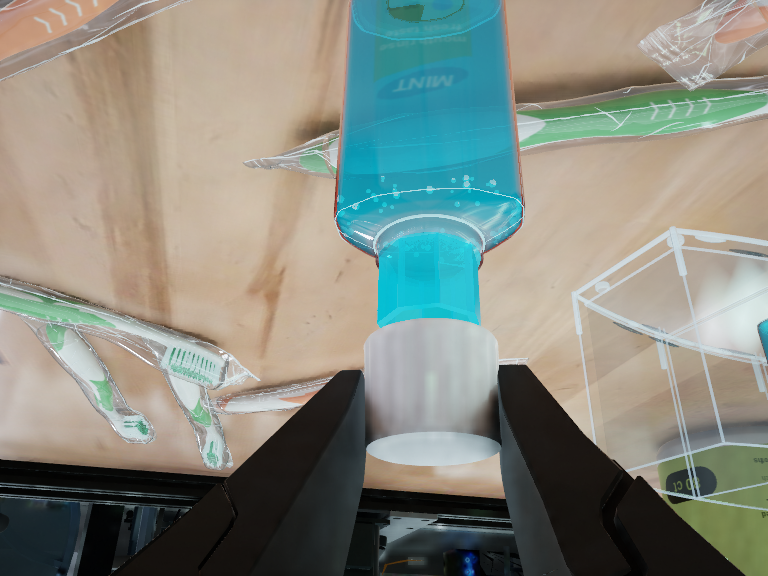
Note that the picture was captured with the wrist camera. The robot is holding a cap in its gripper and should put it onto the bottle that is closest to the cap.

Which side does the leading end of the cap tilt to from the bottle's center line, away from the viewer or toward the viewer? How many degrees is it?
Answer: Toward, 1°

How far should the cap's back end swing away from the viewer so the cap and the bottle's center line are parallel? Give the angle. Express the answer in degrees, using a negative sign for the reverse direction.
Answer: -1

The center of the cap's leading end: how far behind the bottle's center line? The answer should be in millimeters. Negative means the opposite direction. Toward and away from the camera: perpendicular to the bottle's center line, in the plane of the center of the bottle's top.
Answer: 2.5

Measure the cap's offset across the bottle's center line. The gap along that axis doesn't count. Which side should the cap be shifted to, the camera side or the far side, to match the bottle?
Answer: The camera side, 2.5 mm.

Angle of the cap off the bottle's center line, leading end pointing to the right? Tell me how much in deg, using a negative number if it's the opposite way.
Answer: -1
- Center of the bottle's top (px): (429, 327)
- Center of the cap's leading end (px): (430, 345)
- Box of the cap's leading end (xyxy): [364, 317, 497, 369]
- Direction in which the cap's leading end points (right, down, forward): [0.01, -0.88, 0.47]
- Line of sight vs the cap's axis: 67°
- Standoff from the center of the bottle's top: 2.4 mm
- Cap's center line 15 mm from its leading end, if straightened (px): (431, 430)
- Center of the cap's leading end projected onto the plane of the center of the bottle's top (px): (430, 333)
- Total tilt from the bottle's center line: 1°
